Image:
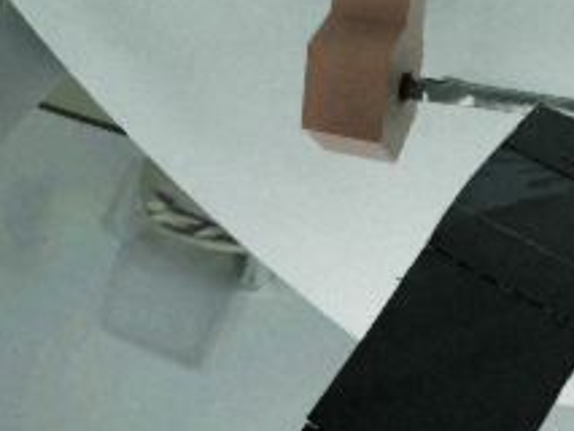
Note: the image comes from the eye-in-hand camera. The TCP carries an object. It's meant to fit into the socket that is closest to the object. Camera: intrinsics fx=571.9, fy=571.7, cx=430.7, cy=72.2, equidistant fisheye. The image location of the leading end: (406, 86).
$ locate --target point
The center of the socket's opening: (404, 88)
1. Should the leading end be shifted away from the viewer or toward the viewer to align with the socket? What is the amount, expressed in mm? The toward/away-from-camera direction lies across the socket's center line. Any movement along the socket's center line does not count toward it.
Can't tell exactly from this view: probably between 6.0 mm toward and 5.0 mm away. I'd look again from closer, or from another side.

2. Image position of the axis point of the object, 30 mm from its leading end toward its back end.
(559, 109)

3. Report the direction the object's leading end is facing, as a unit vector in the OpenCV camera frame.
[-0.97, -0.14, 0.18]

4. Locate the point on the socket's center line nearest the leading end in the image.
(410, 89)

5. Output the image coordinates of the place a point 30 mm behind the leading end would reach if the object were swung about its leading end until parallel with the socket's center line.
(559, 110)

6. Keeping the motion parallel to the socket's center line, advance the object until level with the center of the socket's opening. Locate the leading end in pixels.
(401, 85)

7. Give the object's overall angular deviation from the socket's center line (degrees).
0.8 degrees
